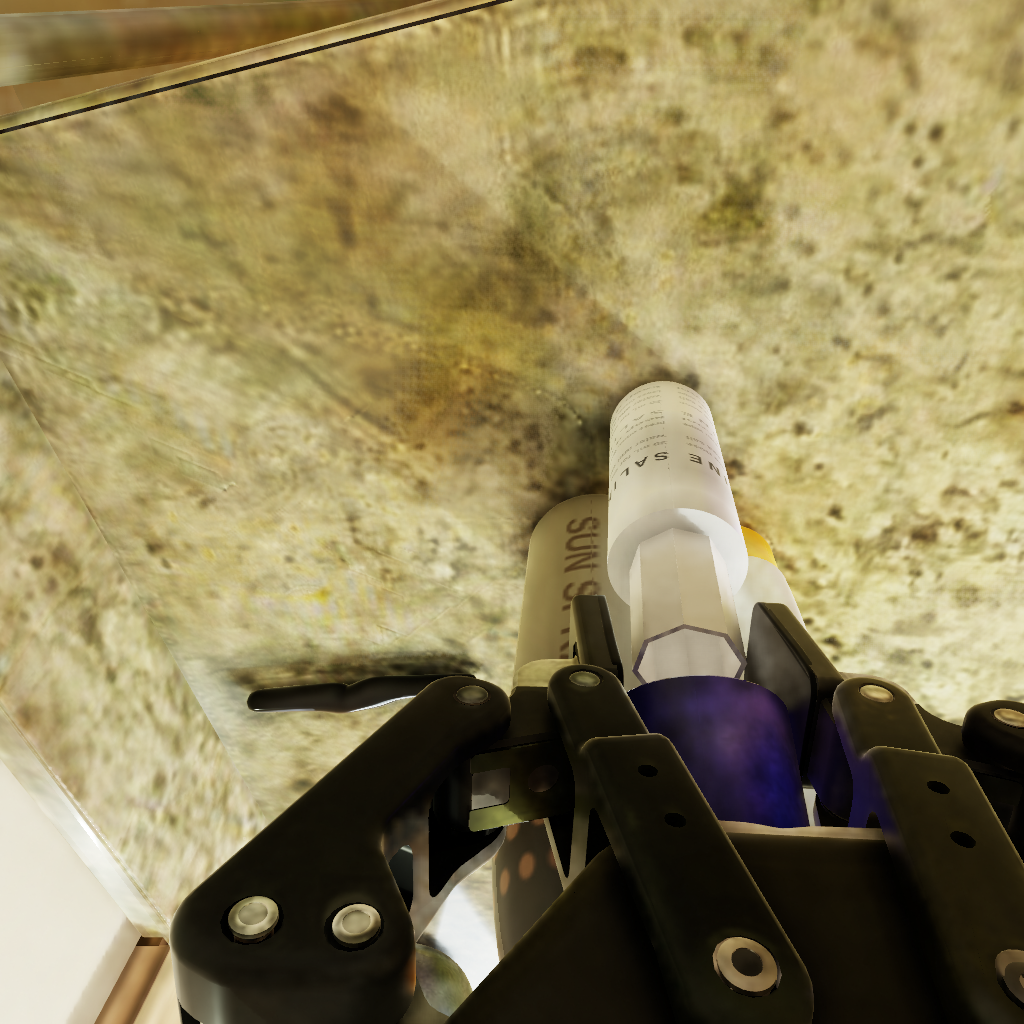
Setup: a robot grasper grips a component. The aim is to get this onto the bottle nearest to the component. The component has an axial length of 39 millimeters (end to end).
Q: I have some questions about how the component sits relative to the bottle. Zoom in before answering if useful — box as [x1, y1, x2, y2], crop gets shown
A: [530, 490, 850, 810]
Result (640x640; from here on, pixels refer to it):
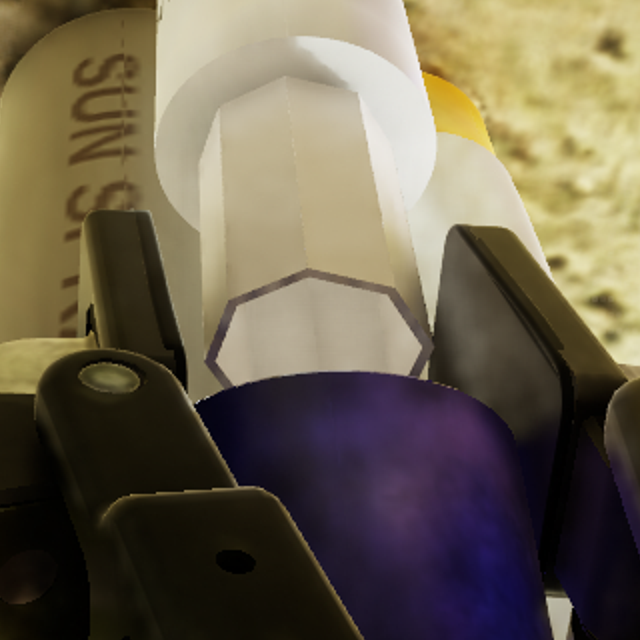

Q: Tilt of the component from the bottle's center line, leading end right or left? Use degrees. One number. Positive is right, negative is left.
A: 0

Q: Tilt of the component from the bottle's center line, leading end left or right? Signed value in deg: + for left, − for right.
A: 0

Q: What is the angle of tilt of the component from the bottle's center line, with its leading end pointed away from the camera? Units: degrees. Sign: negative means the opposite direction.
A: -15

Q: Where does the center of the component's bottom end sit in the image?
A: (327, 460)

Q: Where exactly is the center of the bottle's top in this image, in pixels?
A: (317, 354)

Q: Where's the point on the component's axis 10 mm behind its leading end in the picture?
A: (339, 559)

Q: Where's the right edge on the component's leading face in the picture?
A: (516, 450)

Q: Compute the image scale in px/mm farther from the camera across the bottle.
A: 7.0

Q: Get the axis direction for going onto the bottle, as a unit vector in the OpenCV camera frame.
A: [0.12, -0.53, 0.84]

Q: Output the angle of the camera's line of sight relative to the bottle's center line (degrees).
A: 44

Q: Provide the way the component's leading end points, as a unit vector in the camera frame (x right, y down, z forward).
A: [0.06, -0.73, 0.68]

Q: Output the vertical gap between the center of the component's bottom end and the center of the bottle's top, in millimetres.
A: 14.4

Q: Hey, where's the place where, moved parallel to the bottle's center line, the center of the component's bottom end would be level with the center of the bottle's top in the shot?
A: (315, 357)

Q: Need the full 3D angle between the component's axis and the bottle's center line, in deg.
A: 15

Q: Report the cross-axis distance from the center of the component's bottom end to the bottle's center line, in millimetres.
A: 0.4
